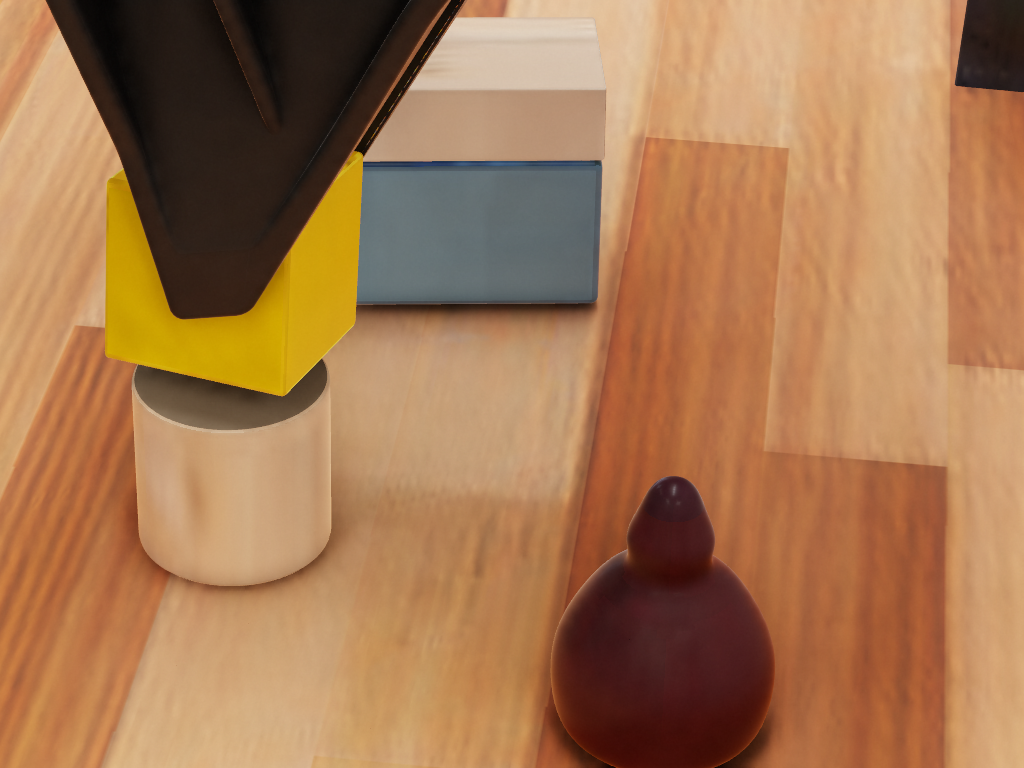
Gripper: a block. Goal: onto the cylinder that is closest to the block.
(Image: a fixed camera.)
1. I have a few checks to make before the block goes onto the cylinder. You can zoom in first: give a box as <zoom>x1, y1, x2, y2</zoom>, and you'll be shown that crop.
<zoom>40, 120, 430, 510</zoom>
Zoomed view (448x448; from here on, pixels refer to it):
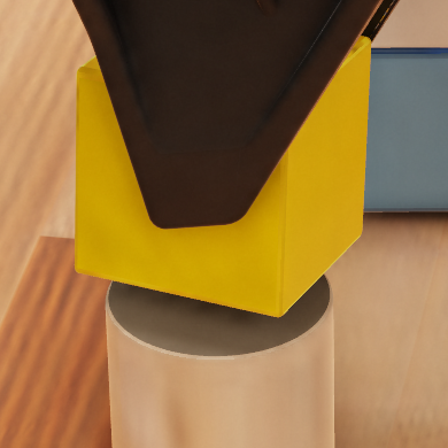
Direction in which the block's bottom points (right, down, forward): [-0.07, 0.89, 0.45]
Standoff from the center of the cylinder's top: 6.5 mm

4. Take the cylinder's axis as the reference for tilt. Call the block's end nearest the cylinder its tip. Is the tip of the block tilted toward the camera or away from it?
toward

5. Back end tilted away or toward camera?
away
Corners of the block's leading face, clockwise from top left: [72, 274], [165, 192], [363, 235], [279, 321]

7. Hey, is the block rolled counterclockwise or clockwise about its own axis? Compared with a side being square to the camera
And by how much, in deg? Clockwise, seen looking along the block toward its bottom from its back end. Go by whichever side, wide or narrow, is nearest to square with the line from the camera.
Clockwise, 24°

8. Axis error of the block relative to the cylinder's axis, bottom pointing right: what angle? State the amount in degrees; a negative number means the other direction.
-3

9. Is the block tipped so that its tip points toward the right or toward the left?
Its tip points toward the left.
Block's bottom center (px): [220, 254]
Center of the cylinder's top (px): [219, 294]
